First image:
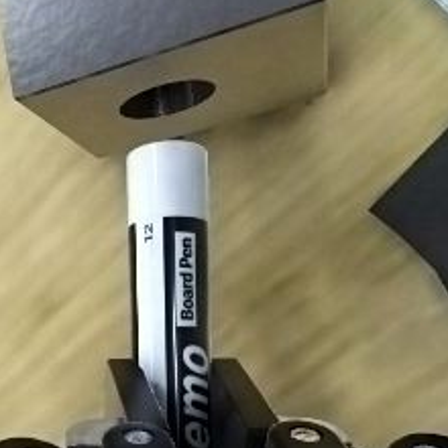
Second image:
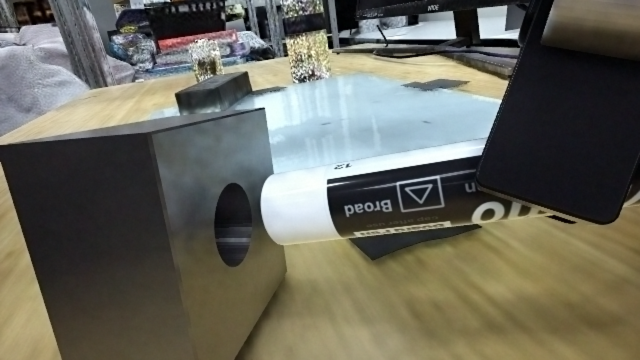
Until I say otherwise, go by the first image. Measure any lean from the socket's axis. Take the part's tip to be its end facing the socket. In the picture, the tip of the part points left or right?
right
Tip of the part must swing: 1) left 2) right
1
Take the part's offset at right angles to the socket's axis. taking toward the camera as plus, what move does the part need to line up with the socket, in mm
-4.1 mm
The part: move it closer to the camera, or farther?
Farther
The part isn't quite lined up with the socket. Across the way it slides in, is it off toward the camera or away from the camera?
toward
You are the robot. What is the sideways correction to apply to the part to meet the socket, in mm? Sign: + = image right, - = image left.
+2.3 mm
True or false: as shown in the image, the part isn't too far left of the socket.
False
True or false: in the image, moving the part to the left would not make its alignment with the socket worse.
False
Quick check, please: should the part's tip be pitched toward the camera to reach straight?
Yes
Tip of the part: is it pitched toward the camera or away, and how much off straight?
Away, 7°
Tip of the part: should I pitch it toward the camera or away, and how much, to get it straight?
Toward, 7°
